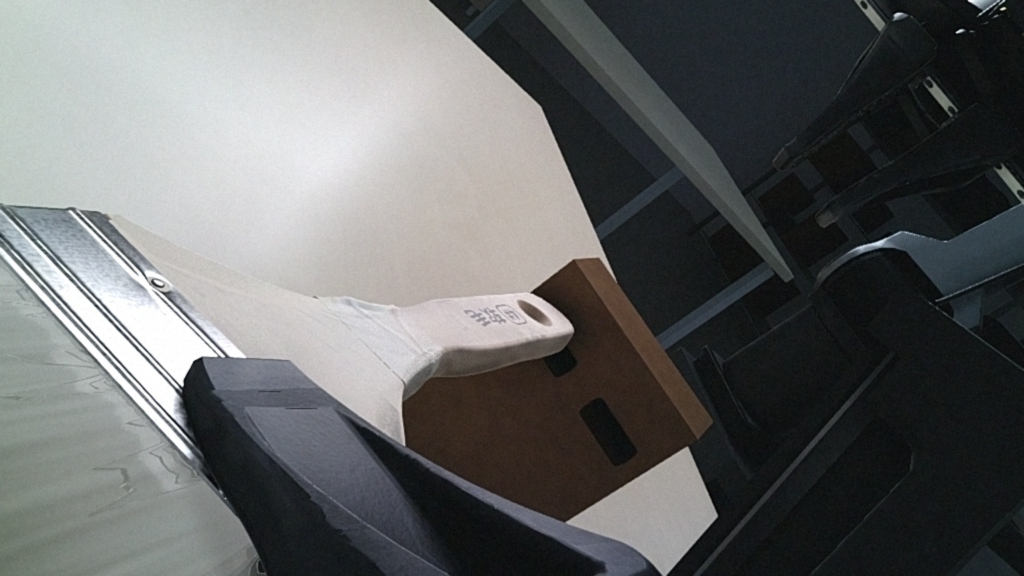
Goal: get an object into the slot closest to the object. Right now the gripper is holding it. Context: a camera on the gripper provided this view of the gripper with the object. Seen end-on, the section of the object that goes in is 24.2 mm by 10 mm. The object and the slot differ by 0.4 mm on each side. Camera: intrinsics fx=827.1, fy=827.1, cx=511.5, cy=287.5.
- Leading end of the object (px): (551, 320)
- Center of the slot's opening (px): (549, 344)
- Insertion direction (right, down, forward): [0.40, -0.05, 0.92]
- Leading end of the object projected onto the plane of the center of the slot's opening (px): (556, 319)
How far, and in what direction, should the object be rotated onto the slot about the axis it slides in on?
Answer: 17 degrees clockwise
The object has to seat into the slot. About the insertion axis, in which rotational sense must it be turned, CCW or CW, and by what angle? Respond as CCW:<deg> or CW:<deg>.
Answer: CW:17
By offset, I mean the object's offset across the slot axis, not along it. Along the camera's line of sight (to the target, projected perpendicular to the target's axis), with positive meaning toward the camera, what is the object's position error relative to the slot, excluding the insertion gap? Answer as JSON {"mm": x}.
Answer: {"mm": 5}
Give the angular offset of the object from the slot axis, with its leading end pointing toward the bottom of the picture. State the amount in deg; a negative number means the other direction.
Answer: 1
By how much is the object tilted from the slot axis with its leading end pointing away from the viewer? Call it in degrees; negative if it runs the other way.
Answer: 0
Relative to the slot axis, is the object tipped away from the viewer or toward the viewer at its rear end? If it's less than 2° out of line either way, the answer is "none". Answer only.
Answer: none
